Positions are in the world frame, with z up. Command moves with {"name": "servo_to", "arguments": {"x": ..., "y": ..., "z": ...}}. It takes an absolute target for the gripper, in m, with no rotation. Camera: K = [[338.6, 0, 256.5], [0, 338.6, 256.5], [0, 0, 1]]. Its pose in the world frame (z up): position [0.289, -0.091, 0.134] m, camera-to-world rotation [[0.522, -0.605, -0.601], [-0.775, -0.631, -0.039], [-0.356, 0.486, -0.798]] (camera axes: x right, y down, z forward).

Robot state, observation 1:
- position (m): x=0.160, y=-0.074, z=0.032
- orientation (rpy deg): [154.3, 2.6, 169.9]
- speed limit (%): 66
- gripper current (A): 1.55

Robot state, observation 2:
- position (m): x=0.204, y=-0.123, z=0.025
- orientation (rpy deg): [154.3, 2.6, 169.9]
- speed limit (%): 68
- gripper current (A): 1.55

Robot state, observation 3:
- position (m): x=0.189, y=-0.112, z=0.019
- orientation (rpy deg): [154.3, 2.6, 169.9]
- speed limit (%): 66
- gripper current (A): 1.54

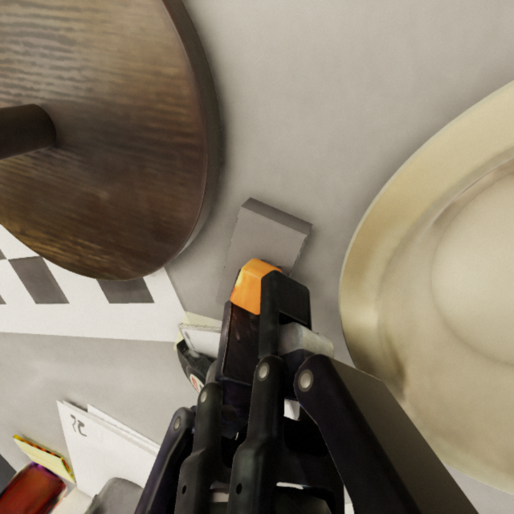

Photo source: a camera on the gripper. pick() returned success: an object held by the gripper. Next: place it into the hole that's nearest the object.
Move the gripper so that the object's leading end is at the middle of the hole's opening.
{"name": "servo_to", "arguments": {"x": 0.178, "y": -0.112, "z": 0.016}}

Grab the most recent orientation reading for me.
[154.3, 2.6, 169.9]
